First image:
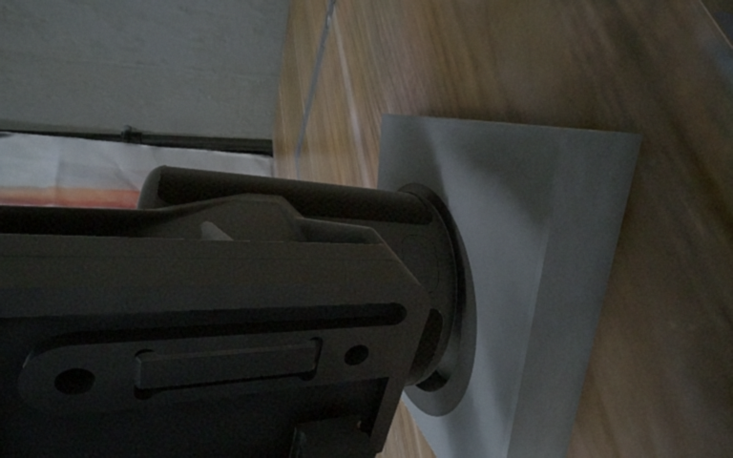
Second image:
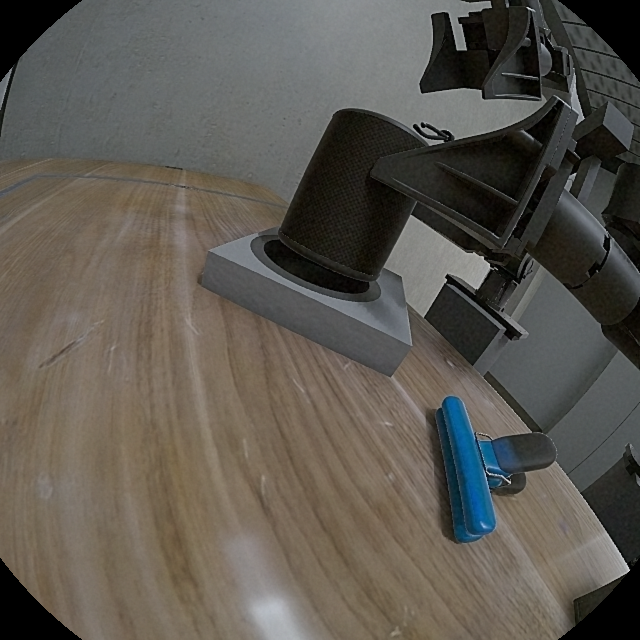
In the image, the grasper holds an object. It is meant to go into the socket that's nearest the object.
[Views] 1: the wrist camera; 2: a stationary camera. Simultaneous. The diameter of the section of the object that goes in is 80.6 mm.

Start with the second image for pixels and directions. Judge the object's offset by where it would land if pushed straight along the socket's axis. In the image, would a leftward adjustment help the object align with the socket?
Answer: Yes
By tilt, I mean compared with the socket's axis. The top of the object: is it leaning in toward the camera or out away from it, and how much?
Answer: Out away from the camera, 6 degrees
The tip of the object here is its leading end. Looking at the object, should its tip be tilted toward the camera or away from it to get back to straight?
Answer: away
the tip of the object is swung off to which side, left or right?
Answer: left
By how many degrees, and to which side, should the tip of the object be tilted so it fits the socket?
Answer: 2° to the right
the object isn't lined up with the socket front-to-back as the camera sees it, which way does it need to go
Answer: forward, toward the camera
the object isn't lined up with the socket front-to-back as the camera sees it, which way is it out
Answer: back, away from the camera
